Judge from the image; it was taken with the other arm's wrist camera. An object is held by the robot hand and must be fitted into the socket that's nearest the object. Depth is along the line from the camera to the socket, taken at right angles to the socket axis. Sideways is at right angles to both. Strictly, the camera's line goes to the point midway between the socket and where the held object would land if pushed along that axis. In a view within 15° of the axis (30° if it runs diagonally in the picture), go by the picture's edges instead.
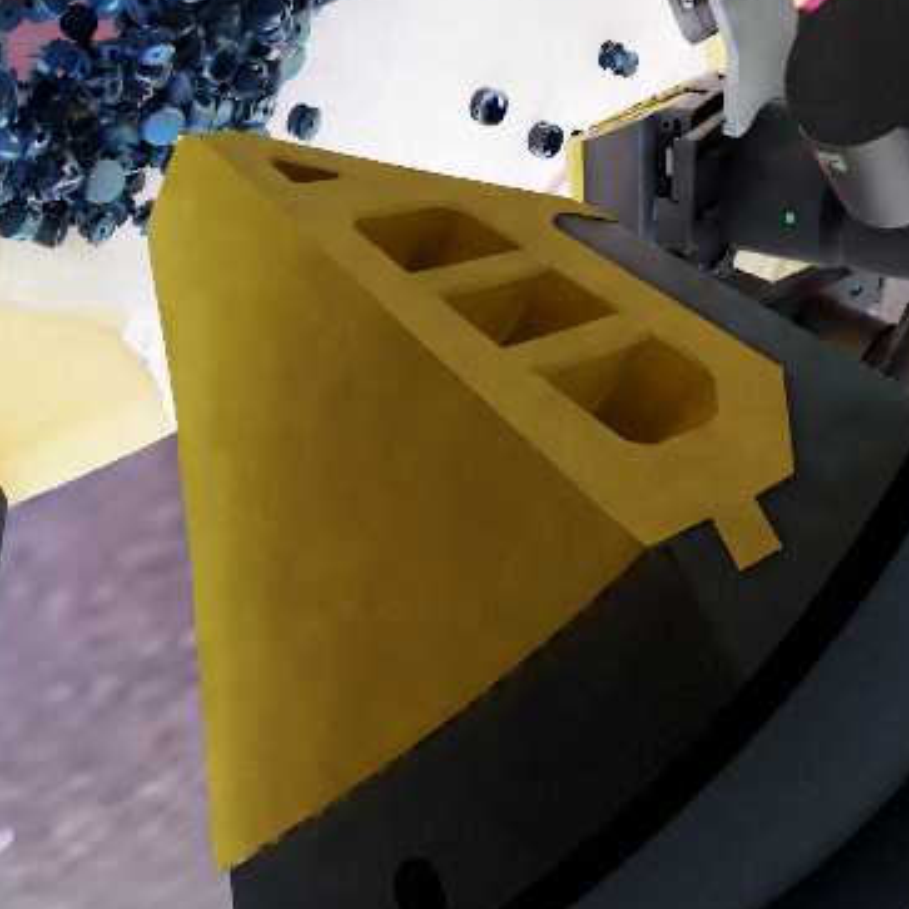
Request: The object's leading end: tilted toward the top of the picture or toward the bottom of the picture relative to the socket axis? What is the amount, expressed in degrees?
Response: Unclear from this view: probably between 21 degrees up and 9 degrees down. A closer look or another angle would help.

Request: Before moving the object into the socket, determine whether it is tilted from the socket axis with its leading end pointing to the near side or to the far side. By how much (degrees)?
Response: Unclear from this view: probably between 16 degrees to the near side and 14 degrees to the far side. A closer look or another angle would help.

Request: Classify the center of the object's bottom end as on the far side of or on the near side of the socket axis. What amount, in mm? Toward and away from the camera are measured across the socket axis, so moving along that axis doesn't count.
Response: 1.9 mm to the near side

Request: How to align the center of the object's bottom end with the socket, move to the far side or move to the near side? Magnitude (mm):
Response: 1.9 mm to the far side

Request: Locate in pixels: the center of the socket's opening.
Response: (552, 142)

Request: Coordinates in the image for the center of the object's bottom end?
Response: (574, 143)

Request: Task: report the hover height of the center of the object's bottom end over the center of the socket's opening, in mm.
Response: 15.3

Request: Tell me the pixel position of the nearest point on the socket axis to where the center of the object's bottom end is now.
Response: (574, 150)

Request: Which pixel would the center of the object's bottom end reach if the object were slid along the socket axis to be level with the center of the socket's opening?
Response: (552, 136)
